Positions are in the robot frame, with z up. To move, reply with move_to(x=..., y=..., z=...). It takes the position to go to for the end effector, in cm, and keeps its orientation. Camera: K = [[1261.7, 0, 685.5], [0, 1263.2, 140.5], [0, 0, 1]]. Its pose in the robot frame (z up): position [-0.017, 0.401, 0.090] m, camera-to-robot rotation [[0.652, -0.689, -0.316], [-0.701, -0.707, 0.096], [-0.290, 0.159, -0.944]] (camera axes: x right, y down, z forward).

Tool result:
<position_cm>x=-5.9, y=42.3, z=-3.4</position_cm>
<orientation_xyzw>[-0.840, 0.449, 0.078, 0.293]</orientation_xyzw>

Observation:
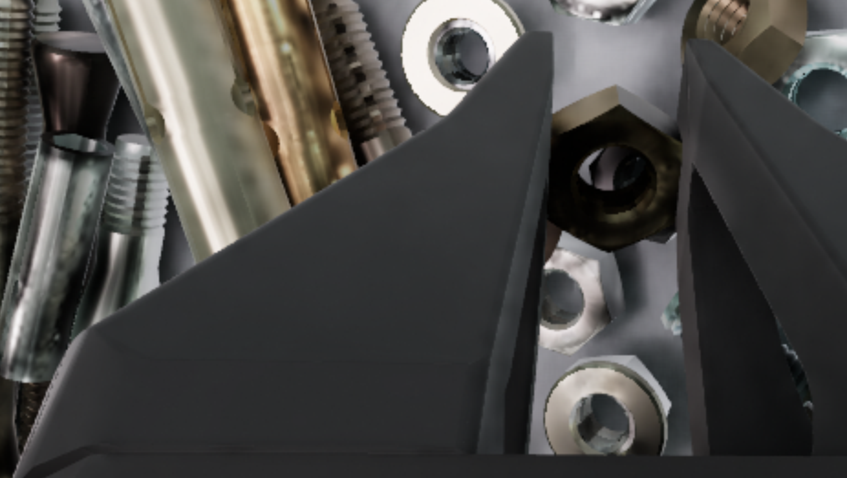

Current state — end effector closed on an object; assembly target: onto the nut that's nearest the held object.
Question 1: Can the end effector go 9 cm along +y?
move_to(x=-5.9, y=51.3, z=-3.4)
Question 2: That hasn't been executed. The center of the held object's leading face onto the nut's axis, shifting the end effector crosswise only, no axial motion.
move_to(x=-6.1, y=41.9, z=-3.4)
